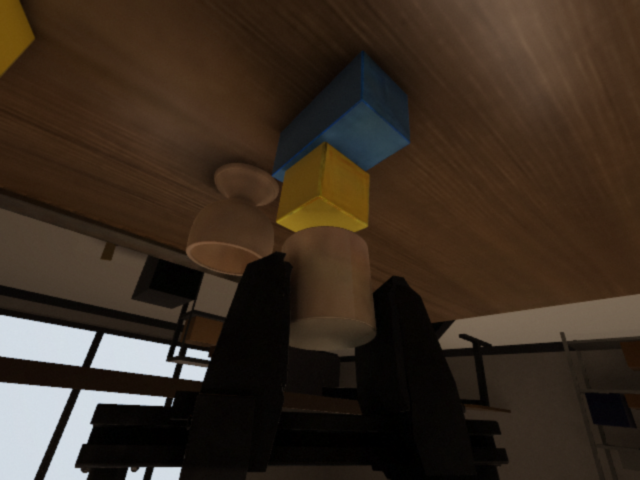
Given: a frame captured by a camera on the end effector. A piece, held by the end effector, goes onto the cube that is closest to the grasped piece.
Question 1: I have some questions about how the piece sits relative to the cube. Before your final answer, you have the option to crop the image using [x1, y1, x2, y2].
[140, 50, 460, 370]
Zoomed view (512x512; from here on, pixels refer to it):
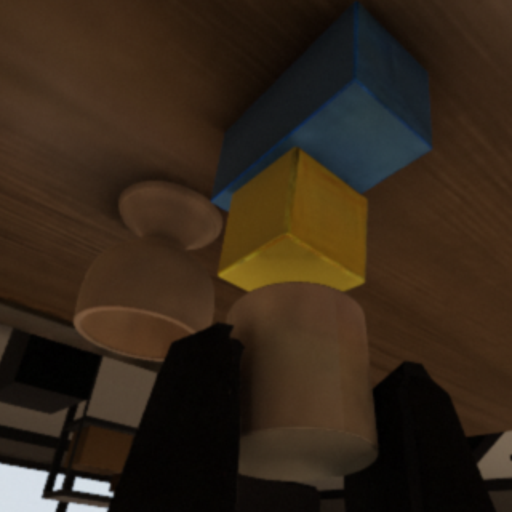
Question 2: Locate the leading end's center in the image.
[295, 322]
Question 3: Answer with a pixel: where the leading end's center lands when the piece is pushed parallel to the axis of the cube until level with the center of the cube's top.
[302, 243]
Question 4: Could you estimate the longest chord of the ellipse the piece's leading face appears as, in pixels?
137 px
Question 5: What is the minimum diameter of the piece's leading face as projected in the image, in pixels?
75 px
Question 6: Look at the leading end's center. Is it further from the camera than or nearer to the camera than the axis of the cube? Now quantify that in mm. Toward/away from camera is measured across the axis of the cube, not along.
Nearer, 17.2 mm
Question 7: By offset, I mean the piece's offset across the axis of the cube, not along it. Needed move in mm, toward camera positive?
-17.2 mm
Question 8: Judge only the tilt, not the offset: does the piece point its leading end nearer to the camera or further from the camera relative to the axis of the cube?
Further
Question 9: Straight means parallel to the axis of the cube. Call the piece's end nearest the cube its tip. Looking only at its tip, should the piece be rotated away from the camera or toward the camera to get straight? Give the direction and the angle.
Toward the camera, 7°
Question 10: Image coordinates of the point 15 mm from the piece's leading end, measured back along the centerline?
[296, 384]
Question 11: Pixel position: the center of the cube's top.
[290, 279]
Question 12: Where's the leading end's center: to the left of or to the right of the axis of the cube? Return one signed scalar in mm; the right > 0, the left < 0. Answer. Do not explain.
2.3
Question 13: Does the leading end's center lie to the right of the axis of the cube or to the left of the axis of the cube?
Right
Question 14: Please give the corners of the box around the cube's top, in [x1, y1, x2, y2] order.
[214, 233, 368, 315]
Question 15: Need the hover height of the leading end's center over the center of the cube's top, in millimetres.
21.0 mm
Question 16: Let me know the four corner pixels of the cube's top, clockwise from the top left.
[214, 276], [285, 233], [368, 283], [293, 315]
